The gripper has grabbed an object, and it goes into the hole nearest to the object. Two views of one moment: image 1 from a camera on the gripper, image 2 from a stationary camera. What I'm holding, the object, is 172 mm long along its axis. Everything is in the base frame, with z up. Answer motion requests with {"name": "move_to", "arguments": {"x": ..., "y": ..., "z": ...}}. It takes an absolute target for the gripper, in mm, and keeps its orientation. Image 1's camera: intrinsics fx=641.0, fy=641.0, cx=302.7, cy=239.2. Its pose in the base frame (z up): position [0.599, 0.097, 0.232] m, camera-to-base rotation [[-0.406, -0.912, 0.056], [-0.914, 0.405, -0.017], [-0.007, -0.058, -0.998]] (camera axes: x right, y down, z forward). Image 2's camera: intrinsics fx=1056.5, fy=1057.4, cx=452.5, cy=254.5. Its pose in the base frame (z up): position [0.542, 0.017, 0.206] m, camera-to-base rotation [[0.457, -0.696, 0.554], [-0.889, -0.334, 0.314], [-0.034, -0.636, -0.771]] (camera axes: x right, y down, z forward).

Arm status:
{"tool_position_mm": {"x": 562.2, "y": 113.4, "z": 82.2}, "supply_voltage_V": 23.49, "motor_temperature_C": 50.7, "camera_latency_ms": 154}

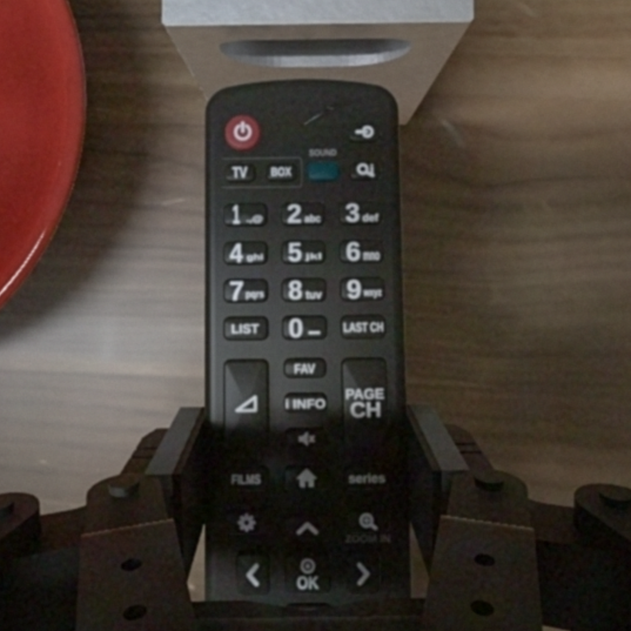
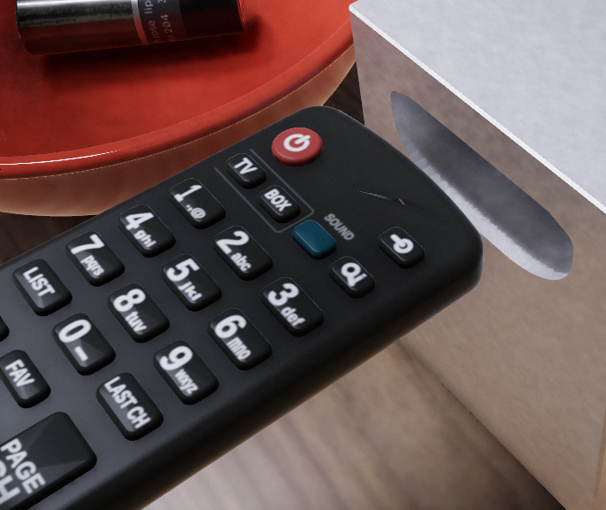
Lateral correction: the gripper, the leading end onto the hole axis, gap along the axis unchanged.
{"name": "move_to", "arguments": {"x": 560.8, "y": 110.2, "z": 76.4}}
